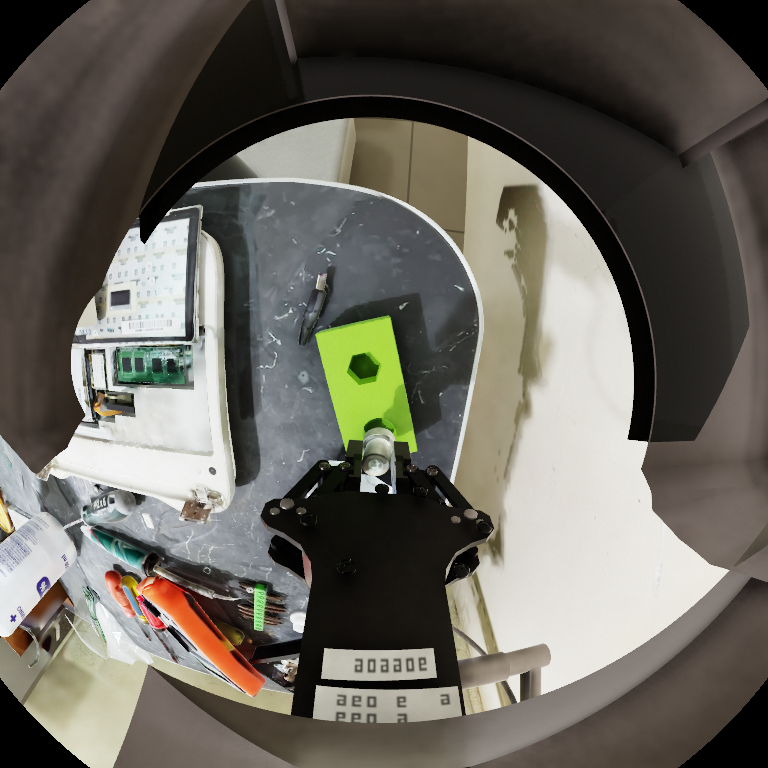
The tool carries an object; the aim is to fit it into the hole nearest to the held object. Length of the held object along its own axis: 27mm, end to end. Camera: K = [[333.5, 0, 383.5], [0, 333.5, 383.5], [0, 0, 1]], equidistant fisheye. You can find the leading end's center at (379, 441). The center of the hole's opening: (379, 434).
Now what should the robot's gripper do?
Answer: Tilt the object's rear end 10° towards the camera, pivoting on its leading end. Shift the object 1.6 mm away from the camera. Then push it straight in.
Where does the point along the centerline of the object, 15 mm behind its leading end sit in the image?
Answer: (379, 455)
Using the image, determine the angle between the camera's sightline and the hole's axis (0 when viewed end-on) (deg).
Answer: 23
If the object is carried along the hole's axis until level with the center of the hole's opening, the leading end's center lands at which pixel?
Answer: (379, 432)
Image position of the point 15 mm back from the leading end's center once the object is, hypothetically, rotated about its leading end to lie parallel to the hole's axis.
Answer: (379, 451)
